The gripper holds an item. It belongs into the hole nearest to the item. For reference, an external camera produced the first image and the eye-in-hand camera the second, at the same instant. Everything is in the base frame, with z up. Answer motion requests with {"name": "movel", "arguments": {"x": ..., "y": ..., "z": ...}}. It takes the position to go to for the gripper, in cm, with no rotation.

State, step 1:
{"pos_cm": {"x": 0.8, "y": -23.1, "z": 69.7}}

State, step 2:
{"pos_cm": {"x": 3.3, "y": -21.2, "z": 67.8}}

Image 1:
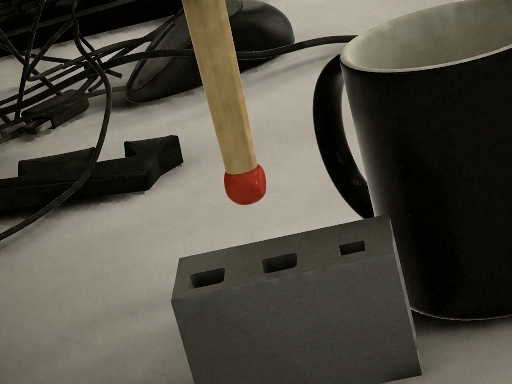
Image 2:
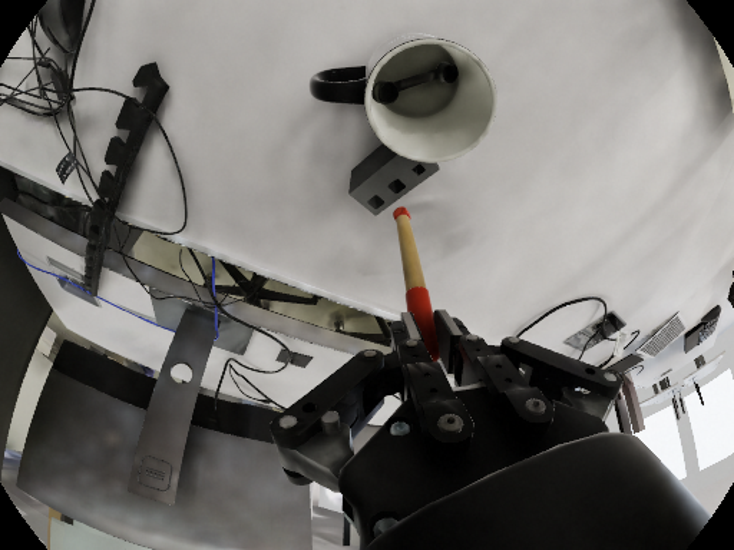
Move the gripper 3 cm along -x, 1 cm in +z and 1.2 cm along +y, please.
{"name": "movel", "arguments": {"x": 0.3, "y": -20.0, "z": 68.8}}
